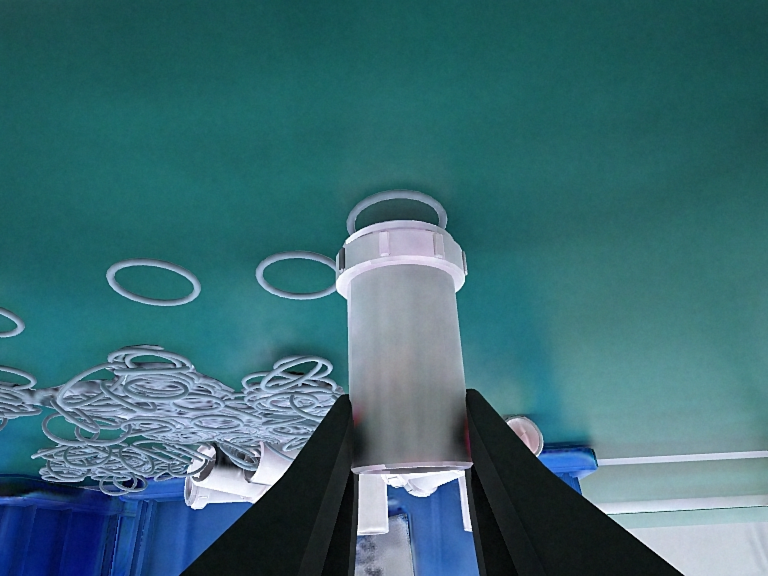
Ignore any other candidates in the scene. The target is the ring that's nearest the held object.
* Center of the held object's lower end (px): (398, 247)
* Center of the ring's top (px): (396, 227)
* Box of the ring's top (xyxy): [346, 193, 447, 255]
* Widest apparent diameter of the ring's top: 101 px
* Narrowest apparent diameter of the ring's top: 61 px
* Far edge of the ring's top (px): (398, 255)
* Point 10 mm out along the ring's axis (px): (399, 262)
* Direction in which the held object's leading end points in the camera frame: [-0.04, -0.92, 0.39]
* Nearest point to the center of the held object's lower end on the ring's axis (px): (398, 243)
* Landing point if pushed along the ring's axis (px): (397, 231)

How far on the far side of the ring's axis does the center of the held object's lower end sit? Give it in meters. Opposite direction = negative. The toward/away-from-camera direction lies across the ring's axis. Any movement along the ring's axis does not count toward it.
0.0017

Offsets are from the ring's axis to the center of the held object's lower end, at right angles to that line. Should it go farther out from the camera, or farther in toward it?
Farther in toward the camera, 1.7 mm.

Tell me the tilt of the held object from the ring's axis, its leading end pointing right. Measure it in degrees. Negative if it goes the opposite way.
0

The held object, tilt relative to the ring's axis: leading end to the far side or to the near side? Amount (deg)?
7° to the near side

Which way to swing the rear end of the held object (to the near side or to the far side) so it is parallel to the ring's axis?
Near side
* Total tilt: 7°
